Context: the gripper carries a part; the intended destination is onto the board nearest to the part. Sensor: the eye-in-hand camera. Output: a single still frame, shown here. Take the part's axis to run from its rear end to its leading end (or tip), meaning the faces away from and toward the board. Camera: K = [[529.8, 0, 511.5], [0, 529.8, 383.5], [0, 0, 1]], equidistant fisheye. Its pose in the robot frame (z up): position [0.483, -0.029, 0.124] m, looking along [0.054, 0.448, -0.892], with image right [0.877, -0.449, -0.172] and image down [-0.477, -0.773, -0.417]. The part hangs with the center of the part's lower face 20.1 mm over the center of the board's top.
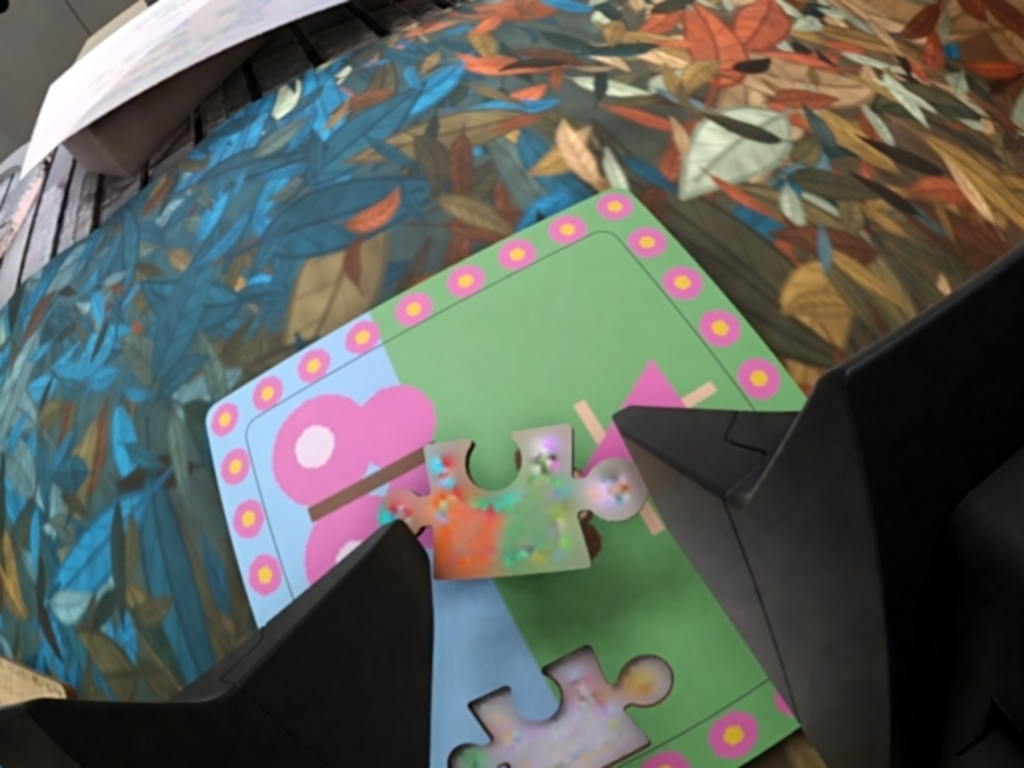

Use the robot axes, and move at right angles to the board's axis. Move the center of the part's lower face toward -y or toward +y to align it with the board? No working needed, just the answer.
+y

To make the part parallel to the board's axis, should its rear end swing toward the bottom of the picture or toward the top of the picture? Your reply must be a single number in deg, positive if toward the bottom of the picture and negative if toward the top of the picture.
-7

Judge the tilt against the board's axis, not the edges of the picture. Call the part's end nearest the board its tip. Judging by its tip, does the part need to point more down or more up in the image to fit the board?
down

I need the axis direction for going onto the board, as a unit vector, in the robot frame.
[0.00, 0.00, -1.00]

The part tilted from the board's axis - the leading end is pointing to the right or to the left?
Right

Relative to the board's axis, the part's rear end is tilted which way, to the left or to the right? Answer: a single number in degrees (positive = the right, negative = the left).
-6

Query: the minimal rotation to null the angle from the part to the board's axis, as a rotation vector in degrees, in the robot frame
[-3, 9, 0]

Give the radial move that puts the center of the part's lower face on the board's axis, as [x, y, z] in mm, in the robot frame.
[0.3, 0.9, 0.0]

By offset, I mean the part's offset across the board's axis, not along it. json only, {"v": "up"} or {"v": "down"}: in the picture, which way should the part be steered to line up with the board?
{"v": "up"}

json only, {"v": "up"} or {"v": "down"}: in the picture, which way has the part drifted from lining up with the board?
{"v": "down"}
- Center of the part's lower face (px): (506, 505)
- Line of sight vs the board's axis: 14 degrees
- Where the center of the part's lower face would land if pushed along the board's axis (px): (522, 523)
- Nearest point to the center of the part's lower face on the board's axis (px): (505, 500)
